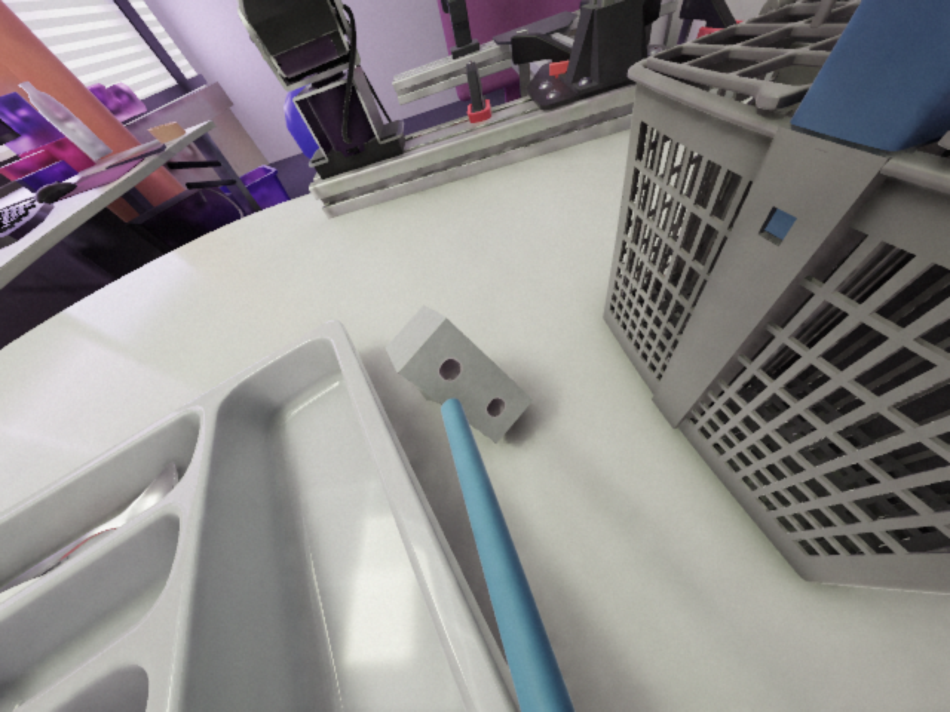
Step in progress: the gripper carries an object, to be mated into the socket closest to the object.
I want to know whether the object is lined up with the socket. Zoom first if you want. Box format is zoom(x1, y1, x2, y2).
zoom(360, 330, 520, 490)
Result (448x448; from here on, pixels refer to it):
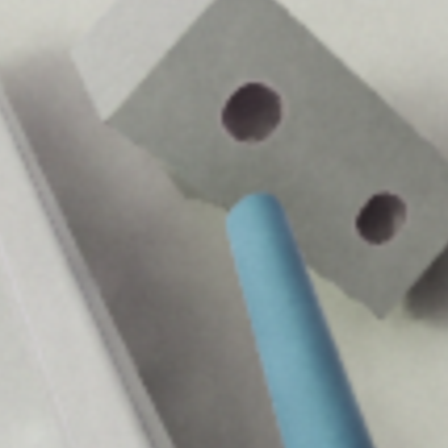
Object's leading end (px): (254, 216)
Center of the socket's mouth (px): (253, 113)
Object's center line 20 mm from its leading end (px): (287, 316)
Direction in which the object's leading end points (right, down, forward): [-0.25, -0.39, 0.89]
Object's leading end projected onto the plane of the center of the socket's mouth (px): (220, 170)
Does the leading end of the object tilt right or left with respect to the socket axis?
Right
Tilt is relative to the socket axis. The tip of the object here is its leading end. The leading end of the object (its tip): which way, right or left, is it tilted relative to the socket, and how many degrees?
Right, 9°
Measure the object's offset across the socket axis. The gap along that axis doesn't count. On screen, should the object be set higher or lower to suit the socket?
higher
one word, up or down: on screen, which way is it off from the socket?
down
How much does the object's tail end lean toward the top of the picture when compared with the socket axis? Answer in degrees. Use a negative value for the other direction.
-5
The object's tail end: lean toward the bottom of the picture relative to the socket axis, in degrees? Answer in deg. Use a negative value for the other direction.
5
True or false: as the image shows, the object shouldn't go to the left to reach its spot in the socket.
True
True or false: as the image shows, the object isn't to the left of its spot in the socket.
False
